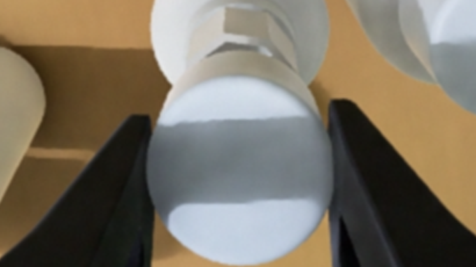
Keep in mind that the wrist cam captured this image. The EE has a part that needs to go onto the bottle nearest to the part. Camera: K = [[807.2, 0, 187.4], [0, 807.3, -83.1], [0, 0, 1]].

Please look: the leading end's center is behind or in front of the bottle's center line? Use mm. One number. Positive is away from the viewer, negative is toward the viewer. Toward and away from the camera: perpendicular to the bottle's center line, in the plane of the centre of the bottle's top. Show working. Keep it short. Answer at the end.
Leading end at [240, 130], bottle at [240, 89]
Gap along the axis ≈ 8.8 mm
Pushed straight on, it lands at [239, 106]
Its miss has a component of 17.0 px away from the viewer
Scale that way ≈ 5.61 px/mm
Offset = 17.0 / 5.61 = 3.0 mm
Answer: 3.0

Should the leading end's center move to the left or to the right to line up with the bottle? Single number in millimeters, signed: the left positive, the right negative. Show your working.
Leading end at [240, 130], bottle at [240, 89]
Gap along the axis ≈ 8.8 mm
Pushed straight on, it lands at [239, 106]
Its miss has a component of 0.7 px to the left
Scale that way ≈ 6.0 px/mm
Offset = 0.7 / 6.0 = 0.1 mm
Answer: -0.1

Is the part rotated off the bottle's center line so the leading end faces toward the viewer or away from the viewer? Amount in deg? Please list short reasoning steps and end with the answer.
If it were straight, the part would be seen about 26° from end-on
It's seen about 13° from end-on
Its back end leans 26 - 13 = 13° toward the viewer, so its leading end points away from the viewer
Answer: away, 13°

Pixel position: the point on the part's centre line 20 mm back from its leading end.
[240, 166]

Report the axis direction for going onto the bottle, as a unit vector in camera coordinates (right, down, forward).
[0.06, -0.20, 0.98]

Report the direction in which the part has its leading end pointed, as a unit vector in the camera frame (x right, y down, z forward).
[0.07, 0.03, 1.00]

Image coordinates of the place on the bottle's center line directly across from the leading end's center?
[240, 112]
